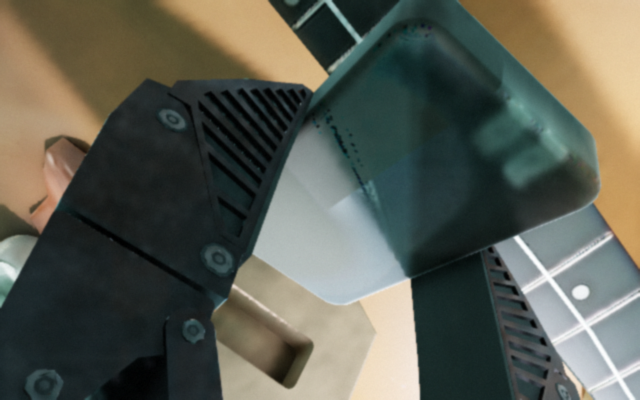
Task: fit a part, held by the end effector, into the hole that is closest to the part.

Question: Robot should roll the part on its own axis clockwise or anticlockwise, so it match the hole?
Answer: clockwise
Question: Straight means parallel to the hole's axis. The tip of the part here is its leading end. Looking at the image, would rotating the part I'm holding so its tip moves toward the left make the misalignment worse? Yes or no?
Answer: Yes
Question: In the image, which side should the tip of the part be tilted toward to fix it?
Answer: Right
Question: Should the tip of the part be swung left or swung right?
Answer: It should be swung right.
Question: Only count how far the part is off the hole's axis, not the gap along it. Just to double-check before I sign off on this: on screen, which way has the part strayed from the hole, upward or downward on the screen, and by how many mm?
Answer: Upward, 19 mm
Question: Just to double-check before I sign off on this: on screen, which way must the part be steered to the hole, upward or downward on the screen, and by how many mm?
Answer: Downward, 19 mm
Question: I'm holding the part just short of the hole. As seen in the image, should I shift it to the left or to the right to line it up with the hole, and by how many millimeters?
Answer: To the left, 3 mm
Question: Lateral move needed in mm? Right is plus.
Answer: -3 mm
